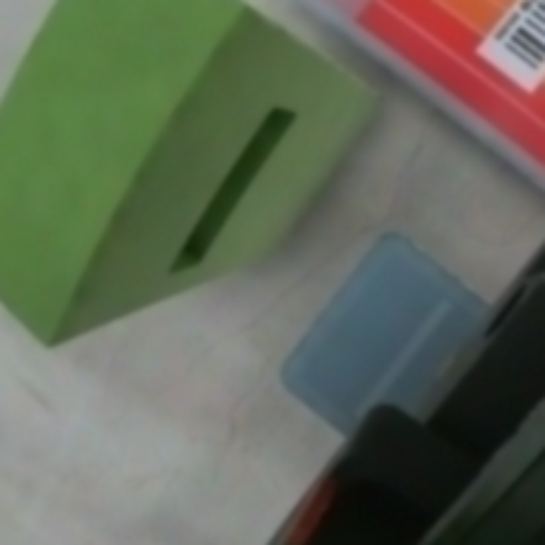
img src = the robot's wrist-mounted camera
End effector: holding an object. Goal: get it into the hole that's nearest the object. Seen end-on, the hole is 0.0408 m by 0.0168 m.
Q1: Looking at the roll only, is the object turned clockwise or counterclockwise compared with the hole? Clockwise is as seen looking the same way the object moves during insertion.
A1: clockwise
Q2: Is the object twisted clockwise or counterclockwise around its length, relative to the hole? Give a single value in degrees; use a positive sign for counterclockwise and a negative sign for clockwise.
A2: -11
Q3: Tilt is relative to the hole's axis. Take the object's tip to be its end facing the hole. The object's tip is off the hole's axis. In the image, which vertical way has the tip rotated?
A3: Up
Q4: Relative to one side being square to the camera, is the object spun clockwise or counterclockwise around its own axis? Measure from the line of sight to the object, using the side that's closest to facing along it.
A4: counterclockwise
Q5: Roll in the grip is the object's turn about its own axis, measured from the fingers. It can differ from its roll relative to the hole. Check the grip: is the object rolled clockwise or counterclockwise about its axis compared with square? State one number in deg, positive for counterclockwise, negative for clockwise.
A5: -17
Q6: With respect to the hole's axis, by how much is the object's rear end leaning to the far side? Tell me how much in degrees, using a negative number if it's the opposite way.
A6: -6
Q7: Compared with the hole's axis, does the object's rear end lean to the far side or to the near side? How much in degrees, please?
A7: 6° to the near side
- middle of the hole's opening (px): (231, 191)
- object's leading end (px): (335, 302)
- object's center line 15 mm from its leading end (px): (393, 349)
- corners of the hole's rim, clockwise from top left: (273, 105), (299, 113), (199, 264), (165, 275)
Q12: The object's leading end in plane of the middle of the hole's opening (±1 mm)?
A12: no
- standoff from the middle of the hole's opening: 31.5 mm
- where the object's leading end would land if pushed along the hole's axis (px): (217, 209)
